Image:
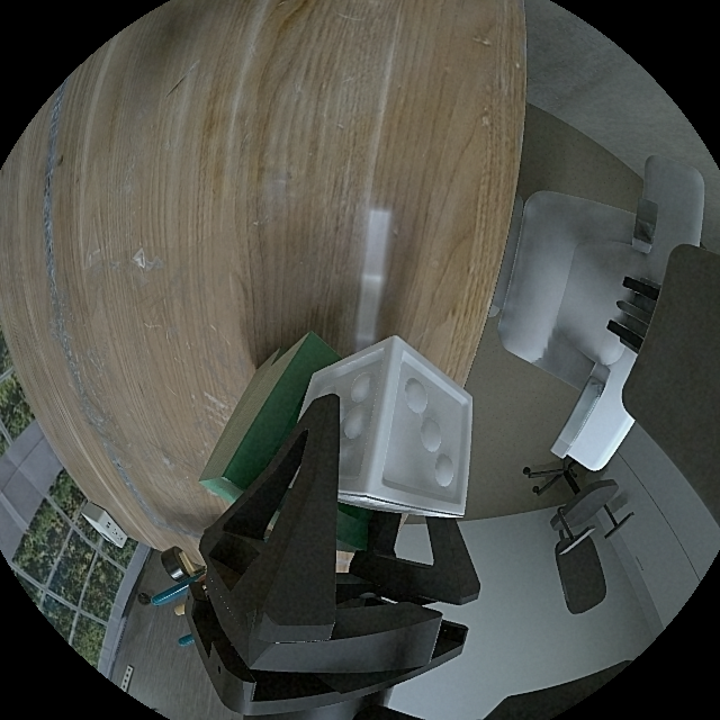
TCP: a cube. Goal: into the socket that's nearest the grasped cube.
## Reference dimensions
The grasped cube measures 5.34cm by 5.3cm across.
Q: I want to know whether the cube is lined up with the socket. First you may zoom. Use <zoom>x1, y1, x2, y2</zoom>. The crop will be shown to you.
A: <zoom>210, 280, 500, 570</zoom>
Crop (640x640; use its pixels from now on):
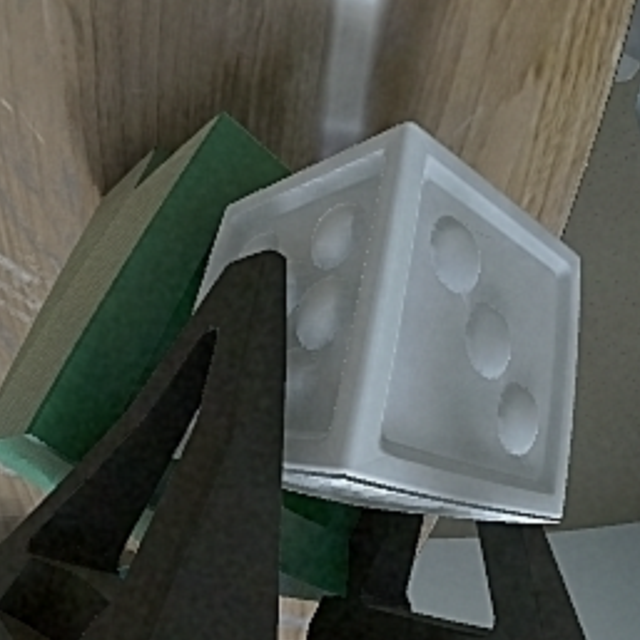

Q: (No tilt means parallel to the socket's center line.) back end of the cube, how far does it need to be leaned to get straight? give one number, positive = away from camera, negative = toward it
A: +4°

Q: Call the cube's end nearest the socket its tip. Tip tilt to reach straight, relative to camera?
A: 4° toward the camera.
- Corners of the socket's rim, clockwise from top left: (227, 211), (384, 335), (327, 529), (121, 414)
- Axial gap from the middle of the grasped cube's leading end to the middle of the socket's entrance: 7 mm
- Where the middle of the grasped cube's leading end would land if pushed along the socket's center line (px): (273, 370)
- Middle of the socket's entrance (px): (275, 371)
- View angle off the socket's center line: 38°

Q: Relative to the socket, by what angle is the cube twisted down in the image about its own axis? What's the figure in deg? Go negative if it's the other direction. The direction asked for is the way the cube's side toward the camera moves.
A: +13

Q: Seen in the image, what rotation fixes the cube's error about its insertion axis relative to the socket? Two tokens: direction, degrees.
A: clockwise 13
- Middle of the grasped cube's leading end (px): (292, 364)

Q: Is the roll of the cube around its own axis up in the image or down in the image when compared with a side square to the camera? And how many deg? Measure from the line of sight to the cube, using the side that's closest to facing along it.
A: Up, 23°

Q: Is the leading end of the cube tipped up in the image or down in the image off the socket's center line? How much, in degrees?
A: Up, 7°

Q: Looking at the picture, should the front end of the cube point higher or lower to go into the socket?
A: lower
